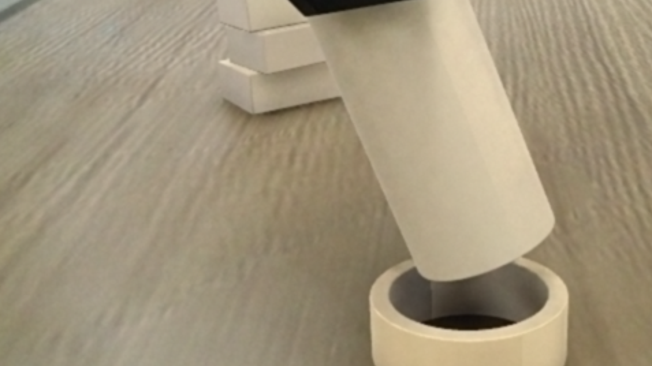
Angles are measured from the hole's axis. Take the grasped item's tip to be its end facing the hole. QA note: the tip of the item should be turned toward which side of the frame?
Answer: Left
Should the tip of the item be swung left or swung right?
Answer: It should be swung left.
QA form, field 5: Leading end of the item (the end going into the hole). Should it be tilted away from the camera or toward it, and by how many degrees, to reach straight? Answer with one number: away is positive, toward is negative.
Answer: 3.0°
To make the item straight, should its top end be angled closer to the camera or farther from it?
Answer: It should be angled closer to the camera.
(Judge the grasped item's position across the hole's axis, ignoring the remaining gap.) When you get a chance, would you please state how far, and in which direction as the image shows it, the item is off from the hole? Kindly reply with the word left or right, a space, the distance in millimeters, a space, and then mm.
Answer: right 3.7 mm
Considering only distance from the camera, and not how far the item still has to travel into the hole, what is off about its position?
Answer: It is too close to the camera
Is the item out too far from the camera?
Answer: No
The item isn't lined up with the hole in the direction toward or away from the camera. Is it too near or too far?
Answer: Too near
